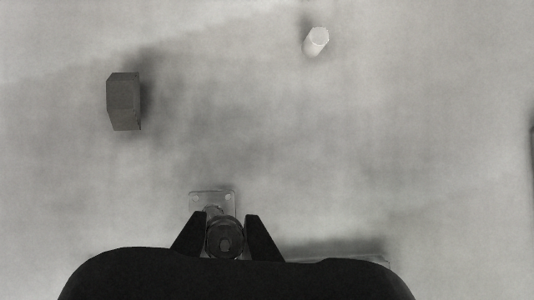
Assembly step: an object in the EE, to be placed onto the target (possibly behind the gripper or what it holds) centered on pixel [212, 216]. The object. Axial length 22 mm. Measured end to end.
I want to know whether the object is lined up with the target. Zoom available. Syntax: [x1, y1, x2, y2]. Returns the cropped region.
[160, 180, 260, 280]
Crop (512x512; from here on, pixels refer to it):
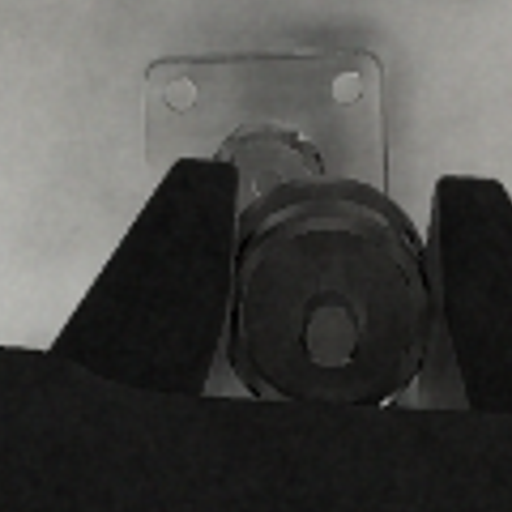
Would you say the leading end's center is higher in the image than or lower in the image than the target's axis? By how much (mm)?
6.2 mm lower
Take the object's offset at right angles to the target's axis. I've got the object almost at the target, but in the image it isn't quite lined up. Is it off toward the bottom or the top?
bottom
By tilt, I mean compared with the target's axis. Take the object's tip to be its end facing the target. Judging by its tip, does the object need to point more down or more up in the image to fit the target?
down
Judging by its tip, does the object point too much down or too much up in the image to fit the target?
up
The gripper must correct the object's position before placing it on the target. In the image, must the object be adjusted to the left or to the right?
To the left
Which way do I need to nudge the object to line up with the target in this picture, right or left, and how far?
Left, 3.8 mm
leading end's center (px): [322, 282]
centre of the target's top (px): [266, 185]
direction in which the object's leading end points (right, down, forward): [-0.10, 0.00, 0.99]
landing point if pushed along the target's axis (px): [321, 275]
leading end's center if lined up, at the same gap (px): [266, 189]
